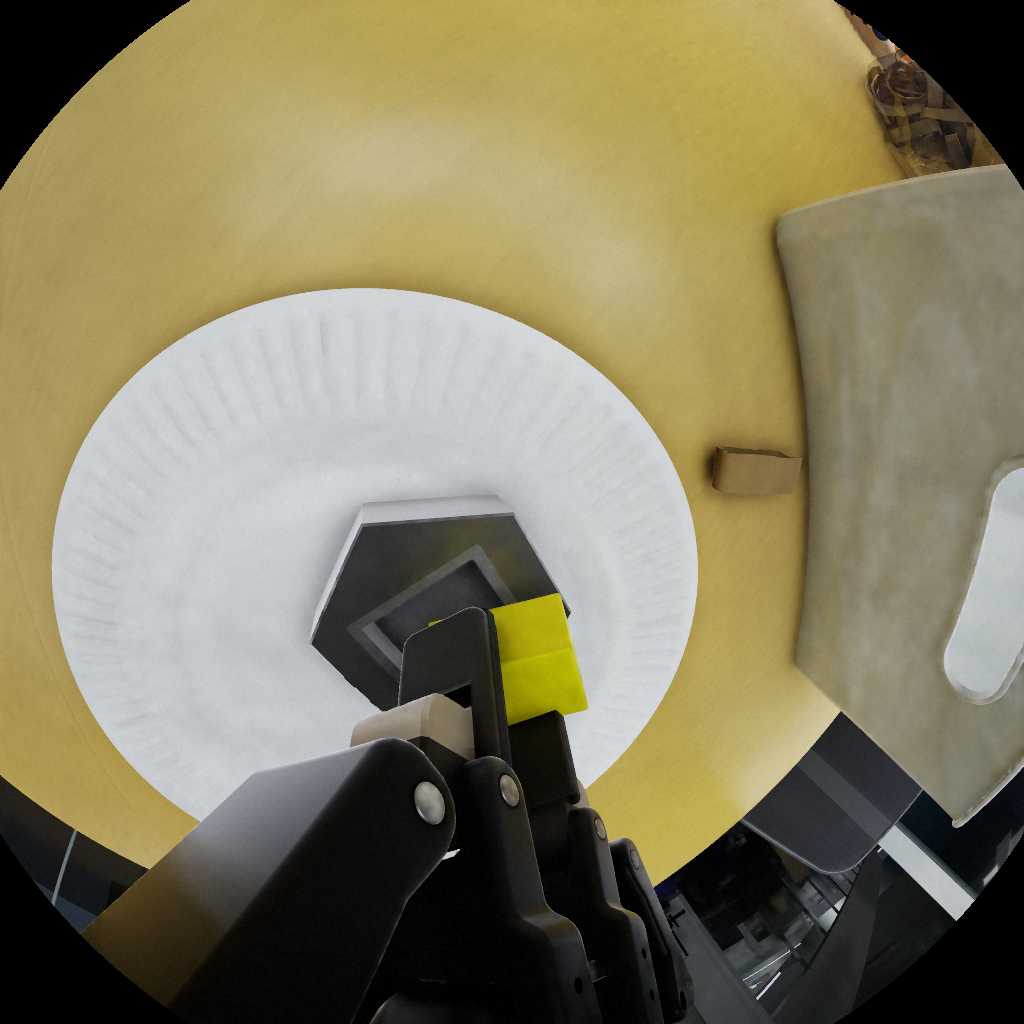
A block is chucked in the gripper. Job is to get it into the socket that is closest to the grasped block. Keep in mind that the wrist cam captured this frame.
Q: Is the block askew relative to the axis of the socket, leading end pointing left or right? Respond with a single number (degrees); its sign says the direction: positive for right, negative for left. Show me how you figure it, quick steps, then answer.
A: Leading end at [507, 641]
10 mm back along its center line: [509, 673]
If it were straight, that would be at [519, 665]
The difference has a component of 11.7 px left
At about 4.25 px/mm, that's 11.7 / 4.25 = 2.8 mm
Its rear end leans asin(2.8 / 10) = 16° that way, so its leading end points right
So: +16

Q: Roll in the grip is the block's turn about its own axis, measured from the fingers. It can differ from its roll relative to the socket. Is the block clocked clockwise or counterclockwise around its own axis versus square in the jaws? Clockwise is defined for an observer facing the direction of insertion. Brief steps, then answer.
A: Across its leading end, its midline runs from [447, 654] to [569, 627]
Square in the fingers, that would run from [455, 663] to [564, 617]
So it's rolled about 15° clockwise
So: Clockwise

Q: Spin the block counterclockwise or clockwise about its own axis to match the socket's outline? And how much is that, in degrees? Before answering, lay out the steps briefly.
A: Across its leading end, its midline runs from [447, 654] to [569, 627]
Matched to the socket, that would run from [452, 660] to [565, 619]
So it's rolled about 11° clockwise
So: 11° counterclockwise

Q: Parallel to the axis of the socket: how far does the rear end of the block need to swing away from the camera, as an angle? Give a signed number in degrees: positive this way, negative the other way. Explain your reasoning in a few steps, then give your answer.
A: Leading end at [507, 641]
10 mm back along its center line: [509, 673]
If it were straight, that would be at [519, 665]
The difference has a component of 4.7 px farther from the camera
At about 3.05 px/mm, that's 4.7 / 3.05 = 1.5 mm
Its rear end leans asin(1.5 / 10) = 9° that way, so its leading end points closer to the camera
So: -9

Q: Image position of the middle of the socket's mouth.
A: [445, 632]

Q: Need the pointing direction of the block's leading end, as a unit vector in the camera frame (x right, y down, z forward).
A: [-0.06, -0.52, 0.85]

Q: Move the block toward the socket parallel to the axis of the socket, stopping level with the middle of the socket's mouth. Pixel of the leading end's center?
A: [495, 619]

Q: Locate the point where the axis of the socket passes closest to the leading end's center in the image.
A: [452, 655]
